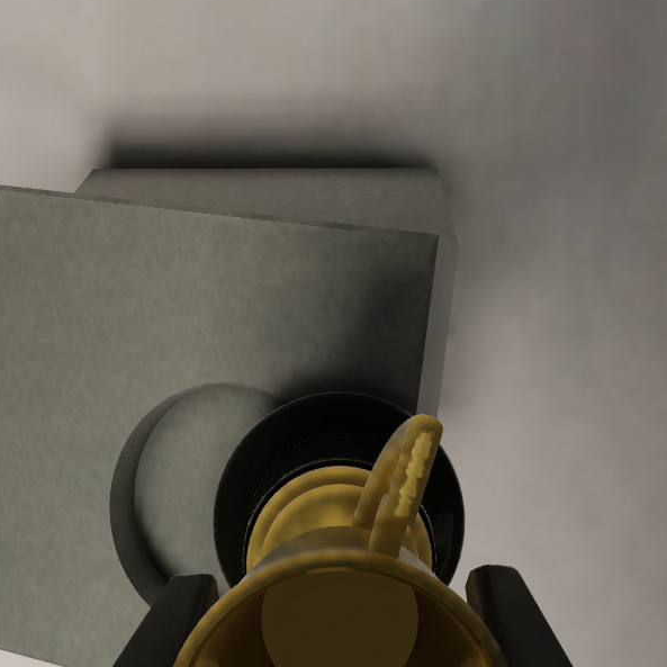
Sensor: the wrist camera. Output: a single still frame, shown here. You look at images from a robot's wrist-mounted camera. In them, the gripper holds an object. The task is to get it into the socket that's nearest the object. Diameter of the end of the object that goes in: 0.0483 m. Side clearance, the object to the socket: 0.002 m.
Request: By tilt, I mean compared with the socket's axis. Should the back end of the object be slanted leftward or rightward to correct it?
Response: It should be slanted leftward.
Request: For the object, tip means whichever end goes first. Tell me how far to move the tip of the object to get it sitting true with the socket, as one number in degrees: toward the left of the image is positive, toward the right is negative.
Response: -15°
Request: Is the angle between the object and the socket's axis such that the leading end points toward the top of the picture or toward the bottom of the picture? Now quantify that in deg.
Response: Down, 1°
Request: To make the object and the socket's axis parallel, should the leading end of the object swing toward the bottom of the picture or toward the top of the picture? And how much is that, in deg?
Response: Up, 1°
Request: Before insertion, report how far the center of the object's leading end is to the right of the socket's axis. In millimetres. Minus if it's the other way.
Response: 26.8
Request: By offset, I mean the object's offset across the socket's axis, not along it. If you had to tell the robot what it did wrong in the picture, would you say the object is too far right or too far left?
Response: I'd say it's too far right.
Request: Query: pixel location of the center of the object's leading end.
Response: [339, 519]
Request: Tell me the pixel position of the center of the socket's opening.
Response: [223, 510]
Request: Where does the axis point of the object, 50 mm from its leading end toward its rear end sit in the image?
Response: [339, 593]
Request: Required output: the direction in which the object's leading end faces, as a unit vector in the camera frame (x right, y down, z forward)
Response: [-0.02, 0.12, 0.99]
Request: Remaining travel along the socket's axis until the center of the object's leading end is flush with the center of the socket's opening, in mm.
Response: 7.0 mm
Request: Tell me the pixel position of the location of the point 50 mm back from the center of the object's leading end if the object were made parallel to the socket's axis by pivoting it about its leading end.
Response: [243, 598]
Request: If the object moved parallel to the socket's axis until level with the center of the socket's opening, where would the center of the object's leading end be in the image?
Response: [348, 511]
